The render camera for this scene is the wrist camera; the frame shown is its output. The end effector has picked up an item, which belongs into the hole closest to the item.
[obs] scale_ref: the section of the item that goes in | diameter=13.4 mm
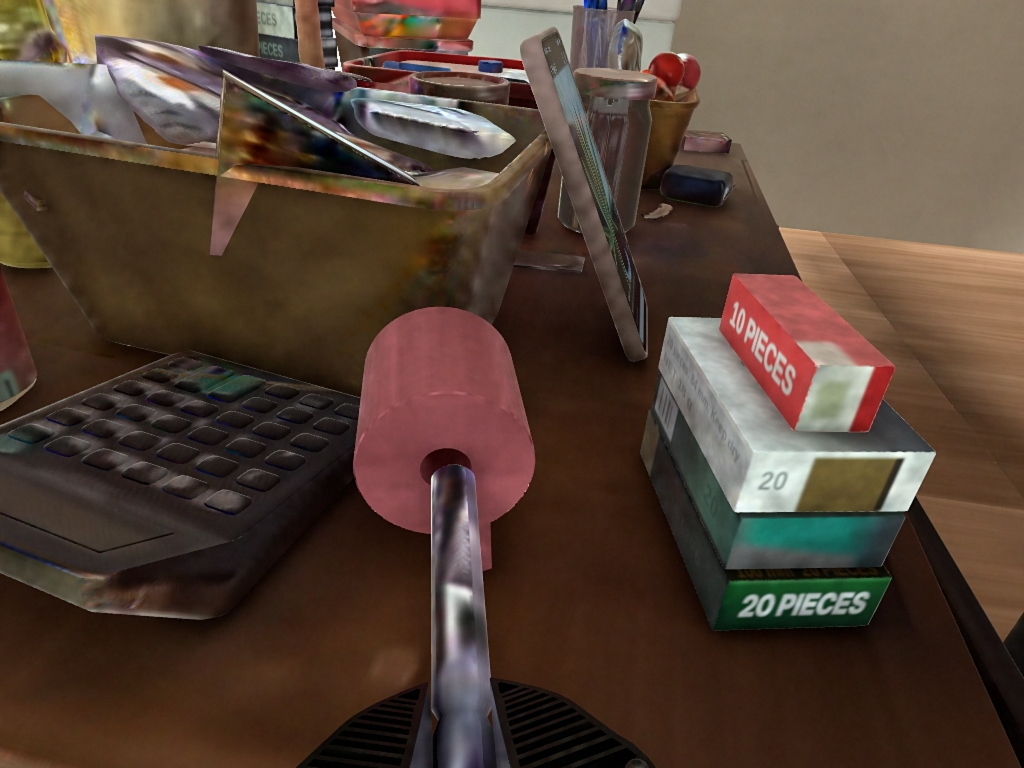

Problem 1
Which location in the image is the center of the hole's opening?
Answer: [445, 468]
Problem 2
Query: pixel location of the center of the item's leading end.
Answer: [452, 472]
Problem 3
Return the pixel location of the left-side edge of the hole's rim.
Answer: [419, 471]
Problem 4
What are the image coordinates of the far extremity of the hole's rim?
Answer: [447, 488]
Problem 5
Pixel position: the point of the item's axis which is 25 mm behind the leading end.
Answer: [455, 544]
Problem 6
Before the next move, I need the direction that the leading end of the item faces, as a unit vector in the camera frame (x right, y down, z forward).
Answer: [-0.09, -0.69, 0.71]
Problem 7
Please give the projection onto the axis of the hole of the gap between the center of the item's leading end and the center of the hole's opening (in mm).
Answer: 4.4
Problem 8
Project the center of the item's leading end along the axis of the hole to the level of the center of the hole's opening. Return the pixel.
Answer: [452, 463]
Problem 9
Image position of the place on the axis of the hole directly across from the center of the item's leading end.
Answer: [446, 477]
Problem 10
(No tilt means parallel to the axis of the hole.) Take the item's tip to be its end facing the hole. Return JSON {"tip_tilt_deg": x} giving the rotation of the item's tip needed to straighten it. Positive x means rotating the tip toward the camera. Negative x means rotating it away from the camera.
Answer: {"tip_tilt_deg": -12}
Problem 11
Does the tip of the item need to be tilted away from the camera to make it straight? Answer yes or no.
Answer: yes
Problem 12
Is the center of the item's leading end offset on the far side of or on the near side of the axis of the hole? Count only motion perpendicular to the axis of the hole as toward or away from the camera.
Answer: Near side
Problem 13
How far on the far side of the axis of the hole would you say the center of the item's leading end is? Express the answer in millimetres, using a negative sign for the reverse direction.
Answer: -1.8
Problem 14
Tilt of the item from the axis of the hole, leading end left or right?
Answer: Right
